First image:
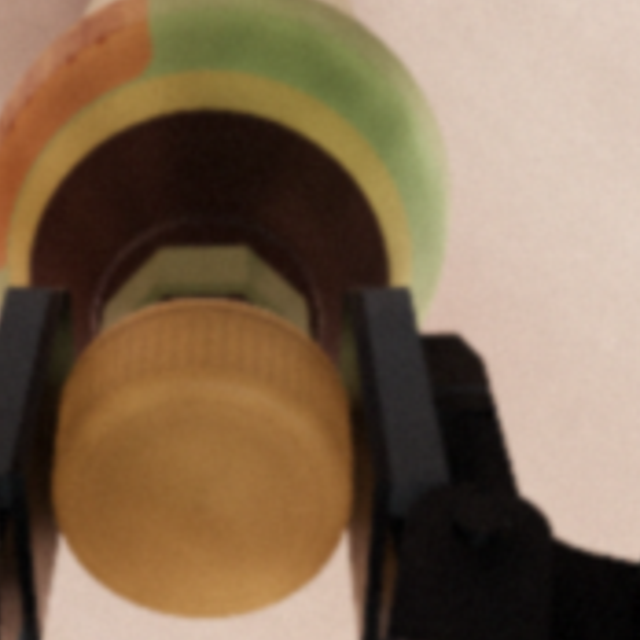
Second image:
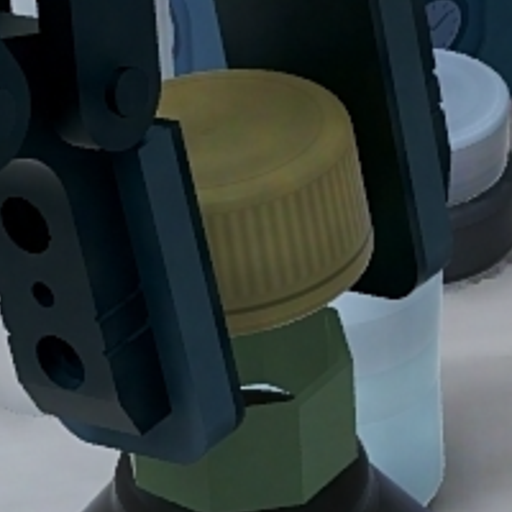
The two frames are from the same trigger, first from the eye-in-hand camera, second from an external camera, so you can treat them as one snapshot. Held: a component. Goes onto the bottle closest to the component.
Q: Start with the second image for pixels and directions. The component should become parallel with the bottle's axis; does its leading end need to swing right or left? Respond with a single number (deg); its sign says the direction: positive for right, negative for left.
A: -5
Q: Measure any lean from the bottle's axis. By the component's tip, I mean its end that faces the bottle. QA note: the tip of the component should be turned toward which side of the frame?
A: Left
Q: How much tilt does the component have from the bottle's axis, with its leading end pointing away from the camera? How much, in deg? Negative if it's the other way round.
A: -4
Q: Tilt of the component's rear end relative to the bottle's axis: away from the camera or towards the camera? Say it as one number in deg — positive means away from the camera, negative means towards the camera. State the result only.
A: 4
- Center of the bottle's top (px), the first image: [204, 381]
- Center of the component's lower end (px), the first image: [203, 422]
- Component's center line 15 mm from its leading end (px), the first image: [200, 498]
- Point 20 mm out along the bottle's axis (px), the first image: [202, 456]
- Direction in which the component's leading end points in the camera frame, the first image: [0.12, -0.50, 0.86]
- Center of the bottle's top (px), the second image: [235, 349]
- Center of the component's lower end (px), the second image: [227, 266]
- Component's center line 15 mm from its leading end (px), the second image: [208, 143]
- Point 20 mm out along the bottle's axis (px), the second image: [225, 194]
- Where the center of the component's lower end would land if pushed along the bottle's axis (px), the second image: [232, 348]
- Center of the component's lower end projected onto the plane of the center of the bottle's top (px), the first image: [204, 383]
